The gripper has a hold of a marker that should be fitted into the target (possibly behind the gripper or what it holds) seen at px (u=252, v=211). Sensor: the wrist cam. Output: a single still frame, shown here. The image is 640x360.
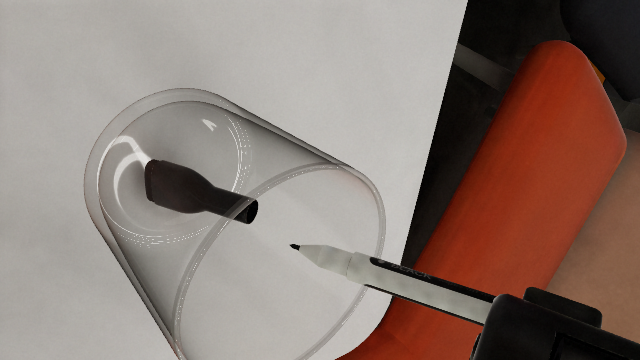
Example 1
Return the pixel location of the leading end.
[288, 244]
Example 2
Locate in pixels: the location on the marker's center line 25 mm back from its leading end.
[350, 264]
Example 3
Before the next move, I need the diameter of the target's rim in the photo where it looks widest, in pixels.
23 px
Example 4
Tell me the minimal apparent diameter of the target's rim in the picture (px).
9 px
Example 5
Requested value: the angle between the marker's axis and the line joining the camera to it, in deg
68.0°
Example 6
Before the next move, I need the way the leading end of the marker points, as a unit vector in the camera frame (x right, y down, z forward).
[-0.90, -0.24, 0.35]
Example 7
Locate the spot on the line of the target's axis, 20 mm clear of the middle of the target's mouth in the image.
[299, 226]
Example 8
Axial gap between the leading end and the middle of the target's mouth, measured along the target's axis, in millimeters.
17 mm
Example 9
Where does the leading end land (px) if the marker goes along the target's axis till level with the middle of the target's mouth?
[248, 231]
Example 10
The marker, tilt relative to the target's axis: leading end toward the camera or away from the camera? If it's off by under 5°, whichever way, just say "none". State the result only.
none
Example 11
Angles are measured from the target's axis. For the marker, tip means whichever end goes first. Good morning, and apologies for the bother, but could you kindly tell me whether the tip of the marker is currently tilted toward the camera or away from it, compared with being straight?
Away
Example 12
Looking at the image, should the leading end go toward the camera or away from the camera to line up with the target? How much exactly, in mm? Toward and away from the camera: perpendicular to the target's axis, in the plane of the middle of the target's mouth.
Toward, 2 mm
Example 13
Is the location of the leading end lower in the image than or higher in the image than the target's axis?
Lower
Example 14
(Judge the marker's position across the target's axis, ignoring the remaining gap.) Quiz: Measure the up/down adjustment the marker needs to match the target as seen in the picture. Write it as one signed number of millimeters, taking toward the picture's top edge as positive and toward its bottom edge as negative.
+8 mm
